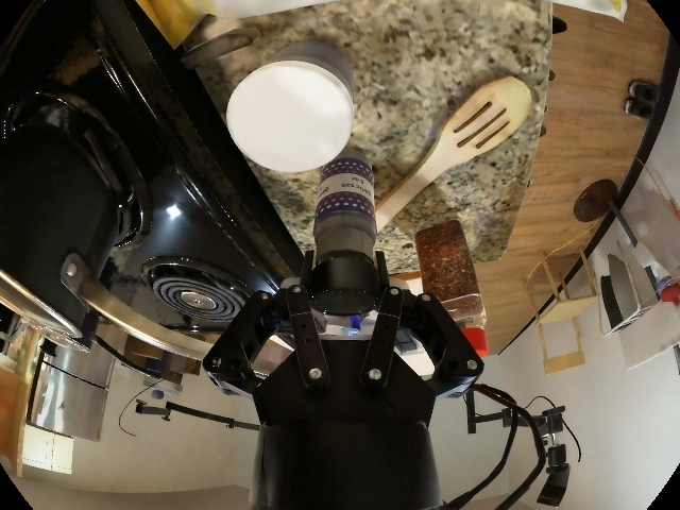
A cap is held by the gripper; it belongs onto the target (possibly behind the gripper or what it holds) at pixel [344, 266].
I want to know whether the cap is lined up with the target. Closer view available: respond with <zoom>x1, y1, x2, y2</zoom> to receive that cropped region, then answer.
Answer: <zoom>270, 190, 390, 310</zoom>
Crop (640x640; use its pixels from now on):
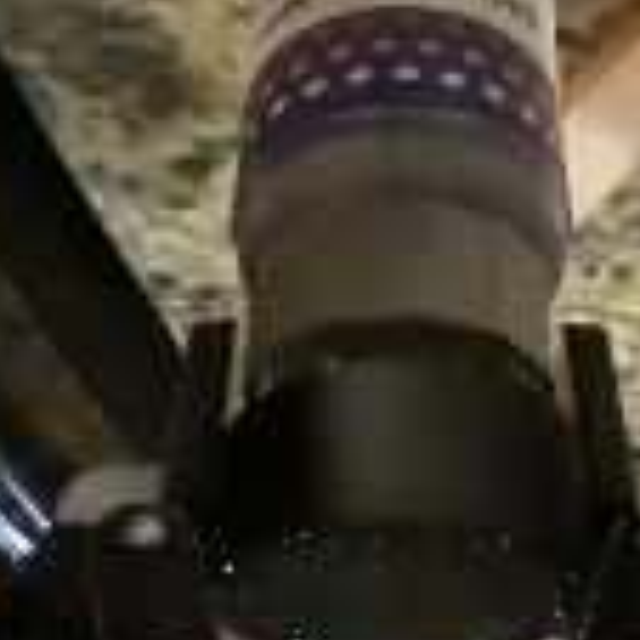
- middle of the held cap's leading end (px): (403, 453)
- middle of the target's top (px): (400, 407)
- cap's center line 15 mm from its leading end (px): (401, 564)
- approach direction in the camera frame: [0.03, -0.81, 0.58]
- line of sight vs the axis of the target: 57 degrees
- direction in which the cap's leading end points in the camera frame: [0.03, -0.83, 0.56]
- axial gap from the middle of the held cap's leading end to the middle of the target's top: 5.8 mm
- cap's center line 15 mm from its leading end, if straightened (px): (400, 562)
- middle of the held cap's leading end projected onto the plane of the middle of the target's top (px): (404, 414)

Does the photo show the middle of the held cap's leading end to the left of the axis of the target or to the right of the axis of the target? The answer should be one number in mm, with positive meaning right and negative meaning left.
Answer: 0.6
